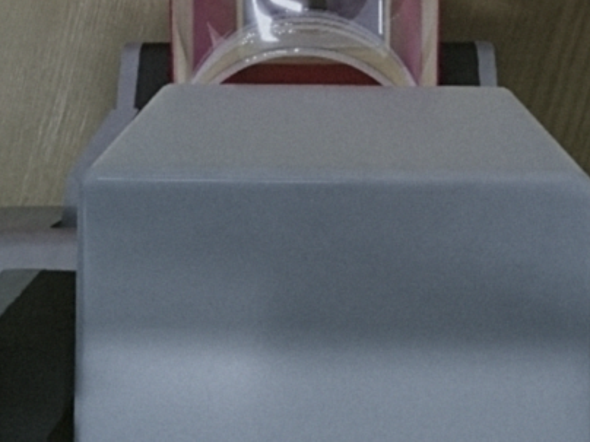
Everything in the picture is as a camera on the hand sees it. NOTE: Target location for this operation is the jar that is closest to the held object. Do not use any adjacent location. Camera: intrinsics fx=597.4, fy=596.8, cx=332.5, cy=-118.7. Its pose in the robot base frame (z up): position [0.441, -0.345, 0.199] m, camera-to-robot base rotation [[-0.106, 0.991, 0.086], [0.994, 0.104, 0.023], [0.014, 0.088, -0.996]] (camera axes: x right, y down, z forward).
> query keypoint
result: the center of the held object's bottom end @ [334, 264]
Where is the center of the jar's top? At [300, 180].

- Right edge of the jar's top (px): [438, 182]
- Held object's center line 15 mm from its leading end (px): [334, 336]
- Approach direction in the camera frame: [-0.01, -0.09, 1.00]
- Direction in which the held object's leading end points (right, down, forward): [0.00, 0.01, 1.00]
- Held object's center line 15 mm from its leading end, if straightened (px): [336, 348]
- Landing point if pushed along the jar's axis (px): [334, 248]
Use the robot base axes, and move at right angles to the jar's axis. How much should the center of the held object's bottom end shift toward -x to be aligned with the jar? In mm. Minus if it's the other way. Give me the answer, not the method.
11
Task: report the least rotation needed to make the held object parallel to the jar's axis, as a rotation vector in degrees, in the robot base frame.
[-2, 6, 0]
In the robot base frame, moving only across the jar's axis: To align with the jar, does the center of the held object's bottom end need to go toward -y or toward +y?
-y
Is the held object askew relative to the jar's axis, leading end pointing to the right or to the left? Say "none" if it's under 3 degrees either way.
none
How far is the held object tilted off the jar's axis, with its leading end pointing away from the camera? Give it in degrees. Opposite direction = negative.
6
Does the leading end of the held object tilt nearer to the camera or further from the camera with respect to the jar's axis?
Further
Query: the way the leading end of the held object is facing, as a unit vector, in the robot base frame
[0.10, 0.03, -0.99]
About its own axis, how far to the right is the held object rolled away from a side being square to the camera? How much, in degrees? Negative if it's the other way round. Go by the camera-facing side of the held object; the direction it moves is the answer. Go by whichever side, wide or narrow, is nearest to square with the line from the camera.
1
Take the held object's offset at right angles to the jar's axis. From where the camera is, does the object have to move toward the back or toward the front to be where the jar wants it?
front
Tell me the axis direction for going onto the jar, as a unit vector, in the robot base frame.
[0.00, 0.00, -1.00]
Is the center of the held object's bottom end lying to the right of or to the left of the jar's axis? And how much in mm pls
6 mm right
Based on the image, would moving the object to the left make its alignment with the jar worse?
No
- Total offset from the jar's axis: 13 mm
